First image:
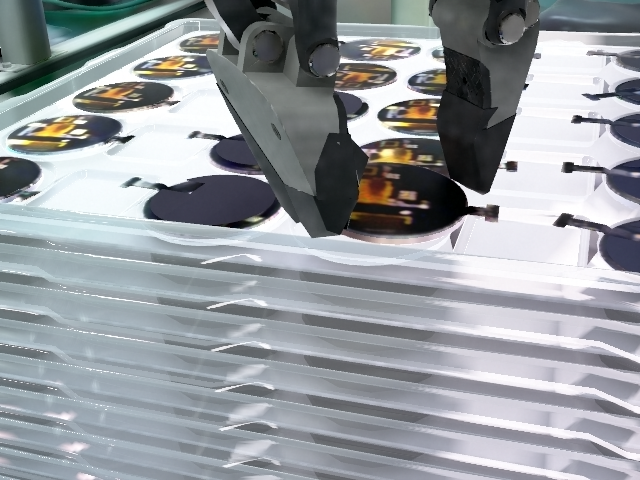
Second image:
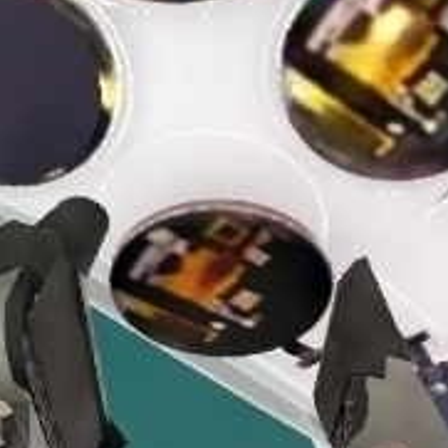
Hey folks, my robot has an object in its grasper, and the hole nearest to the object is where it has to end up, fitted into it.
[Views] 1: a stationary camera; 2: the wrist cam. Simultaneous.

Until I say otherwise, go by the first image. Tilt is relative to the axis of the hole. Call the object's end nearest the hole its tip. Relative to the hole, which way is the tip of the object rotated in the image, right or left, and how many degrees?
Left, 3 degrees
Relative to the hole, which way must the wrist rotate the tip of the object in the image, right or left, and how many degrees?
Right, 3 degrees
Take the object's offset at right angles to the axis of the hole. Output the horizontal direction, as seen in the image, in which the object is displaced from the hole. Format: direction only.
right
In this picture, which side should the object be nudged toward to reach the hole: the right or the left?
It should be nudged toward the left.
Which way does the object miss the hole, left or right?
right
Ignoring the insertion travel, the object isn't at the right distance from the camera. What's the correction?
Move it farther from the camera.
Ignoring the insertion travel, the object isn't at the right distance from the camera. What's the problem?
It's too close to the camera.
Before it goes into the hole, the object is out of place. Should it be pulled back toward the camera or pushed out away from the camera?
Pushed out
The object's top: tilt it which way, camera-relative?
Away from the camera.
